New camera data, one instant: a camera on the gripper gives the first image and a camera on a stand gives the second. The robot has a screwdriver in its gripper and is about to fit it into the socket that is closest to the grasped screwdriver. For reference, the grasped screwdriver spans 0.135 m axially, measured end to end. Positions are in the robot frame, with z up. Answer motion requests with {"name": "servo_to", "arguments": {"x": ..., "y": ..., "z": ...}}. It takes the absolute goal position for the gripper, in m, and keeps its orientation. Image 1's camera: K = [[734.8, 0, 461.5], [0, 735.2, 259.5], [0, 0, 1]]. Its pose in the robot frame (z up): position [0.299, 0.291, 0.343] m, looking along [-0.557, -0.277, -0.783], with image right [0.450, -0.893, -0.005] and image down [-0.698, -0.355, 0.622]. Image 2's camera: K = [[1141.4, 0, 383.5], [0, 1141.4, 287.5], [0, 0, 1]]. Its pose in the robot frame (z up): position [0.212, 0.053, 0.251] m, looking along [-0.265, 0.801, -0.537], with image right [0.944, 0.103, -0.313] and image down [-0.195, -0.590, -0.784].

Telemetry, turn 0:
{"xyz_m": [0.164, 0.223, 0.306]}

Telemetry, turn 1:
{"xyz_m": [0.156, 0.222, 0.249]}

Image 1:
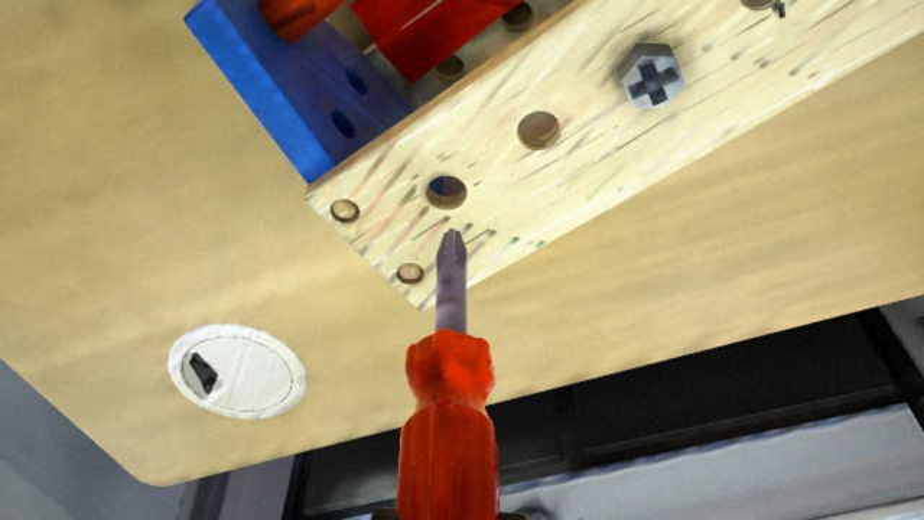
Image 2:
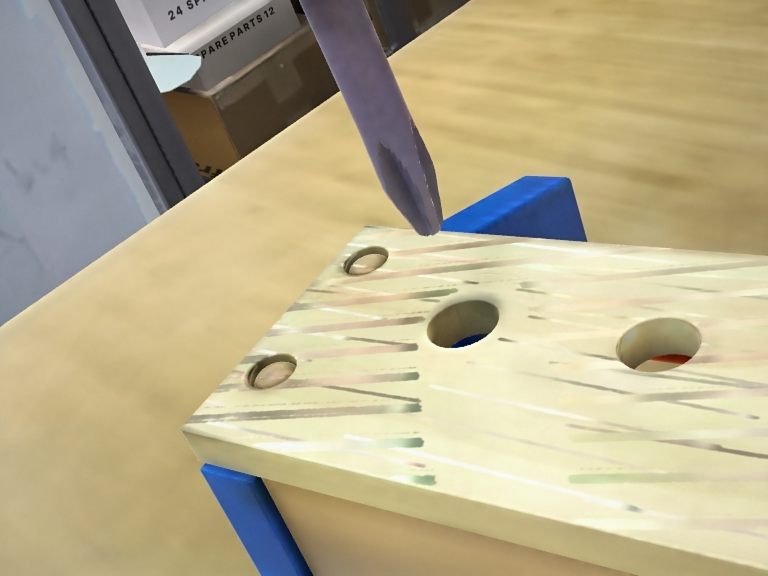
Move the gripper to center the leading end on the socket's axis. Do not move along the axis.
{"name": "servo_to", "arguments": {"x": 0.155, "y": 0.224, "z": 0.249}}
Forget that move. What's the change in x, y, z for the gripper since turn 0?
[-0.008, -0.001, -0.057]
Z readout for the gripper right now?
0.249 m
